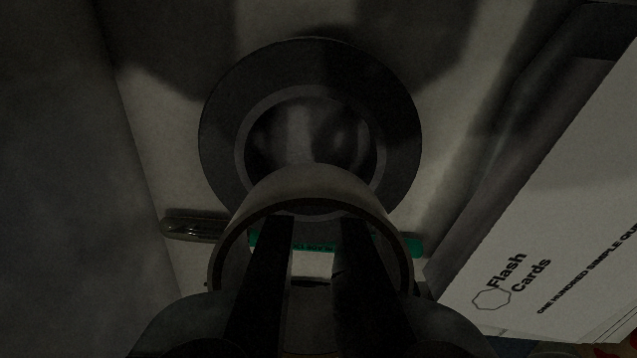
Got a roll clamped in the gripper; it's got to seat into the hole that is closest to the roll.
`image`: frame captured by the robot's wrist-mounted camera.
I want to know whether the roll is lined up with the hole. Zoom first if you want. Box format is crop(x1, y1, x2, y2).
crop(140, 10, 460, 330)
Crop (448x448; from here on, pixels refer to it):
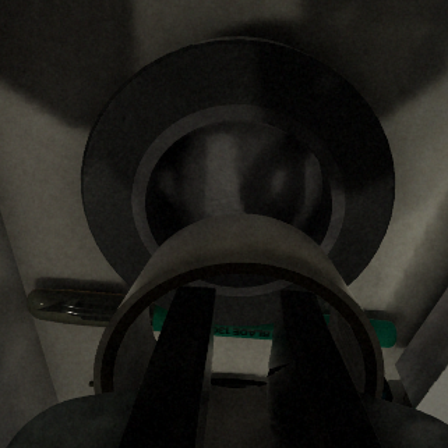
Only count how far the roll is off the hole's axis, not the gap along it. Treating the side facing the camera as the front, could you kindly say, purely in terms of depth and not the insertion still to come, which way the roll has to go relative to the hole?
Toward the front
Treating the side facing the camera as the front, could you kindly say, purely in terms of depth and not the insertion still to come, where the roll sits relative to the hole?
Behind it
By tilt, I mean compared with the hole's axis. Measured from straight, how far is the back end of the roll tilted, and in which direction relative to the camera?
13°, toward the camera
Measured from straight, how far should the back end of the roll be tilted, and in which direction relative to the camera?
13°, away from the camera
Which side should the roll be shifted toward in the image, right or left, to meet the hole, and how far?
Left, 1 mm
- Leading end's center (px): (240, 314)
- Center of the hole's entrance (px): (239, 214)
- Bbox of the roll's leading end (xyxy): [135, 214, 343, 398]
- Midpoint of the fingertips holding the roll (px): (239, 331)
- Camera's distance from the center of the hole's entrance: 9.5 cm
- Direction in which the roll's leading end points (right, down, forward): [-0.03, -0.31, 0.95]
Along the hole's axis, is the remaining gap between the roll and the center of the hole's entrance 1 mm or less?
No
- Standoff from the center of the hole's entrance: 26 mm
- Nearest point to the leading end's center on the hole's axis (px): (237, 274)
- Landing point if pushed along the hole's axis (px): (241, 248)
